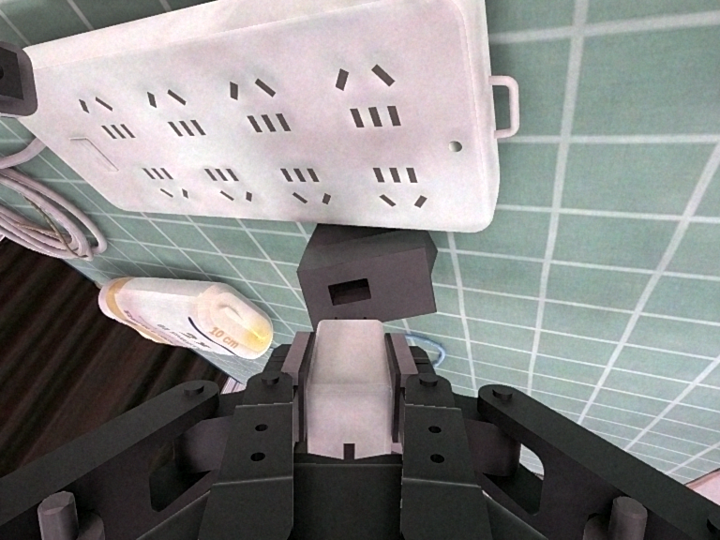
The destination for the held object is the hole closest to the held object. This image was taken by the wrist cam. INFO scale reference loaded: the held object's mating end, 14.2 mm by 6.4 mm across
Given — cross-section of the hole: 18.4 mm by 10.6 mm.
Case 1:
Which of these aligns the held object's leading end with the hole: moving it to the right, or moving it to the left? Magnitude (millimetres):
Left, 1.1 mm

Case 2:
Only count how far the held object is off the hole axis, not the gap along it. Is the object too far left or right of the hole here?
right

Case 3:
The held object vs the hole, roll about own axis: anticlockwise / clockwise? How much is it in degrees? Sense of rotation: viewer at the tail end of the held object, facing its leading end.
Clockwise, 13°

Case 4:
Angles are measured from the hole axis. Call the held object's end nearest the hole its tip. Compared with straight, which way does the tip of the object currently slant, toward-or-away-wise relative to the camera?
Away from the camera

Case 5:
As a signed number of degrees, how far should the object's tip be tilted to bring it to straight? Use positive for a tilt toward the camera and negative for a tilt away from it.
+5°

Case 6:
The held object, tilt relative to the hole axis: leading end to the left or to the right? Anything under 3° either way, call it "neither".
neither

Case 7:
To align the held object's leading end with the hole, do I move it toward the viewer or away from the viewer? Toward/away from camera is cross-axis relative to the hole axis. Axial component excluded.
Toward
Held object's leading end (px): (350, 323)
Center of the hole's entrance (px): (349, 292)
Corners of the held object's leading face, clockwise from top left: (334, 316), (366, 316), (366, 329), (334, 330)
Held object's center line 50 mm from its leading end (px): (349, 386)
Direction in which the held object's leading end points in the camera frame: [-0.02, -0.29, 0.96]
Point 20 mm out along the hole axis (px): (348, 312)
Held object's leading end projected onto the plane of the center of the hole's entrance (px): (351, 311)
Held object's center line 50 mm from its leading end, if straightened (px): (346, 397)
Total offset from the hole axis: 10.1 mm
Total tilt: 5°
